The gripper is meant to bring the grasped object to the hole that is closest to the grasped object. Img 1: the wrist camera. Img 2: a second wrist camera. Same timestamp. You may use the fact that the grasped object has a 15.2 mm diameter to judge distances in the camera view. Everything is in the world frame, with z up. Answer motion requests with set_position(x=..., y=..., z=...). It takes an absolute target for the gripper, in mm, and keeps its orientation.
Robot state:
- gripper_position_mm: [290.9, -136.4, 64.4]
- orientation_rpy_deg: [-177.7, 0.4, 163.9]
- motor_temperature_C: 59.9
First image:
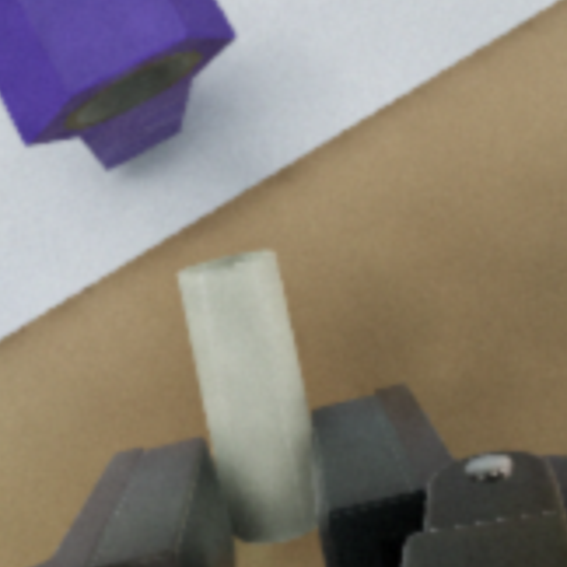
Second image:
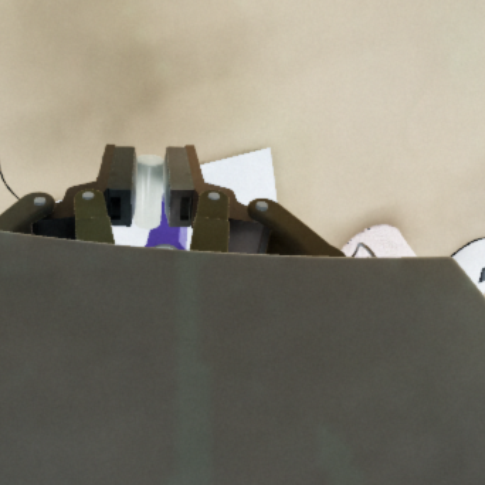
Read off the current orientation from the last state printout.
[-177.7, 0.4, 163.9]
